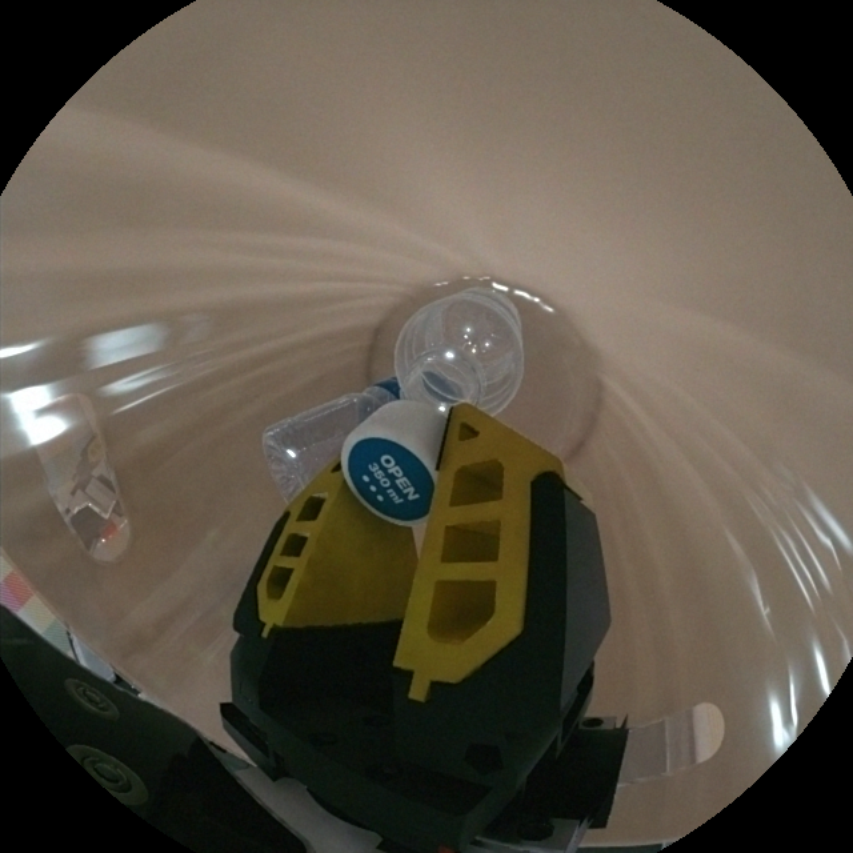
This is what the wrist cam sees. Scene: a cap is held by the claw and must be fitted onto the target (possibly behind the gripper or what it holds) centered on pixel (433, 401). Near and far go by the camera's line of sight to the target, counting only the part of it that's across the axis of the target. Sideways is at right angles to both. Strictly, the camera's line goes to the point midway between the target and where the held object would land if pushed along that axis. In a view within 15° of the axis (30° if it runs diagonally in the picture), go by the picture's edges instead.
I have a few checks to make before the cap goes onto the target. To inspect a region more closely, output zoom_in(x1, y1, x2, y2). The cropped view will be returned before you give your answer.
zoom_in(300, 320, 510, 530)
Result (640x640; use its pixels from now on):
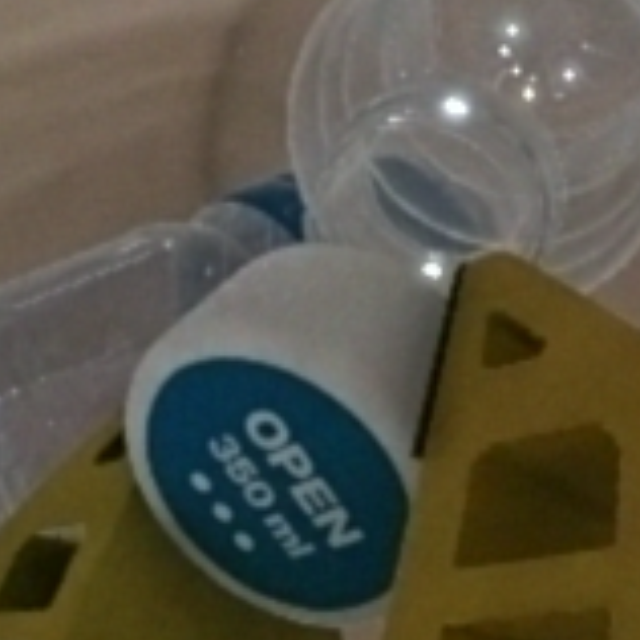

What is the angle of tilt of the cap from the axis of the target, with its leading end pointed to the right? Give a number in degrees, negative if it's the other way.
7

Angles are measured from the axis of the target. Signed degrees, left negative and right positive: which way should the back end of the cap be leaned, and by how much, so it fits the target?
+7°

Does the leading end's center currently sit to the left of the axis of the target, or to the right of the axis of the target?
Right

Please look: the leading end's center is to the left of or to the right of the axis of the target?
Right

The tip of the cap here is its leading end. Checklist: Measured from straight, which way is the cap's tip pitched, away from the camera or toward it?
The tip is pitched 5° toward the camera.

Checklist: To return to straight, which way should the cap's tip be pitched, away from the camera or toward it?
The tip should be pitched 5° away from the camera.

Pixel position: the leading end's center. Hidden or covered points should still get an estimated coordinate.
(351, 400)

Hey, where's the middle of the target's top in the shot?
(407, 246)

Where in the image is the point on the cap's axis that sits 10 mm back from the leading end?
(299, 460)

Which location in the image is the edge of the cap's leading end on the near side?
(424, 277)

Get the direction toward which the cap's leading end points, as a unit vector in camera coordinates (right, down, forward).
[0.40, -0.44, 0.80]

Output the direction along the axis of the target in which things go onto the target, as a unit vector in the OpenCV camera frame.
[0.26, -0.44, 0.86]

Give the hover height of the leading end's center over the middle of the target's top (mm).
30.8 mm

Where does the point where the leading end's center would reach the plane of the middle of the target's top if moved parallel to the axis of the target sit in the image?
(427, 265)

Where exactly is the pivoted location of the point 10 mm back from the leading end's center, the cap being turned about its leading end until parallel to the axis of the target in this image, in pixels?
(316, 461)

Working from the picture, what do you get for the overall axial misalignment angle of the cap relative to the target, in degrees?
9°

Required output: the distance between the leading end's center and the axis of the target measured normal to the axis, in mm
3.2 mm
